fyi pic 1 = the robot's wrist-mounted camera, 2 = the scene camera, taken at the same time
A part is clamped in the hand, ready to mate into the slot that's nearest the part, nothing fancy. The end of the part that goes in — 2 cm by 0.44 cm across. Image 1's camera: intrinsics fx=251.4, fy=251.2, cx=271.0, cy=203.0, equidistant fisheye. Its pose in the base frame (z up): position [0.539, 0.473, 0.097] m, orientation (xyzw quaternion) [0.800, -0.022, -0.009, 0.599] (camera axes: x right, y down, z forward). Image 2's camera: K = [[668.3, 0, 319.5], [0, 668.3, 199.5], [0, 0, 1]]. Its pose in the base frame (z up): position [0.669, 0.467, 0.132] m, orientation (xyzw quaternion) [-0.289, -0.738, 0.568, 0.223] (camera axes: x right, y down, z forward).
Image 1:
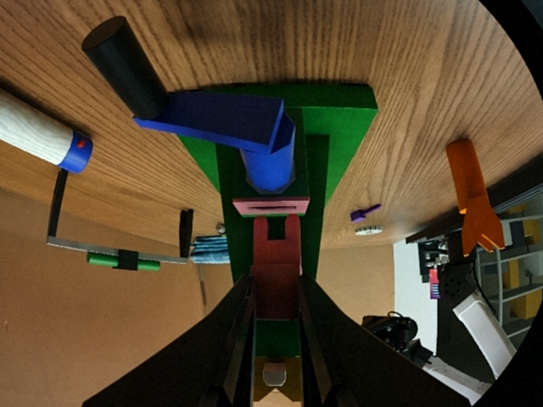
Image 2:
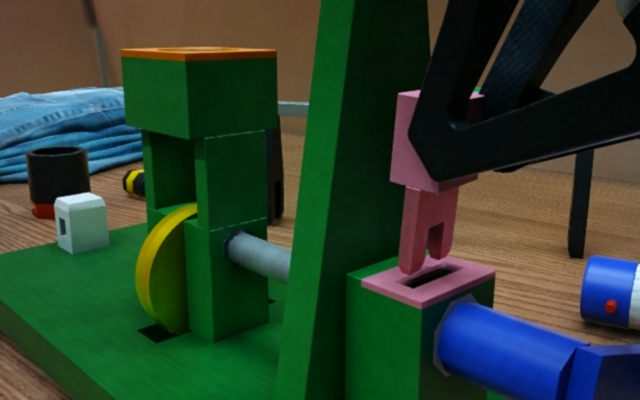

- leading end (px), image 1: [276, 215]
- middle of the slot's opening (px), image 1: [271, 208]
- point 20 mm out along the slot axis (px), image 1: [272, 252]
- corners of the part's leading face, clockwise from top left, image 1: [254, 215], [298, 212], [298, 215], [256, 217]
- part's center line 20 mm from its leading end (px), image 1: [277, 259]
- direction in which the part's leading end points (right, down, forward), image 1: [0.00, -0.93, 0.36]
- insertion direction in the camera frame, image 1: [-0.01, -0.96, 0.28]
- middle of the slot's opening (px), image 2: [430, 274]
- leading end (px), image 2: [424, 264]
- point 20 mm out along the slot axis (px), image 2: [433, 201]
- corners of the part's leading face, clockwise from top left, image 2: [398, 272], [437, 253], [449, 257], [410, 277]
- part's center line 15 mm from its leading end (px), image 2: [430, 210]
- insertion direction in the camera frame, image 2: [0.00, 0.97, 0.26]
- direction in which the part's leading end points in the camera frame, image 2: [-0.06, 0.95, 0.31]
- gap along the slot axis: 3.2 mm
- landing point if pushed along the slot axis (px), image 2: [424, 276]
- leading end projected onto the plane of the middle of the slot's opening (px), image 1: [276, 208]
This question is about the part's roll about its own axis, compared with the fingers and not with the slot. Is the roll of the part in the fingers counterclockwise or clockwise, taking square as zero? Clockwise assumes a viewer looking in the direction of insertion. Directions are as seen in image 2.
counterclockwise
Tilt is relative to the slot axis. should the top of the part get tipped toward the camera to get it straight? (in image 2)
no
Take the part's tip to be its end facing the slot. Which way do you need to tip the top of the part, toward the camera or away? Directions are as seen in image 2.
away
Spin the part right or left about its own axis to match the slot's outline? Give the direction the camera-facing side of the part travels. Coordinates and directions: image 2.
left
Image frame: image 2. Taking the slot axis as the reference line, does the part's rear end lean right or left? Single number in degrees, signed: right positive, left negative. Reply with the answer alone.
4
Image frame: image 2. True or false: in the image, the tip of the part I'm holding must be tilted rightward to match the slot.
True
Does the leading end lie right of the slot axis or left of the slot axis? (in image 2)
left
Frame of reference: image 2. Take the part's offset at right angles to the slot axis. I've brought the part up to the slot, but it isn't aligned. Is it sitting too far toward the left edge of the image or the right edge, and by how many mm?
The left edge, 1.6 mm
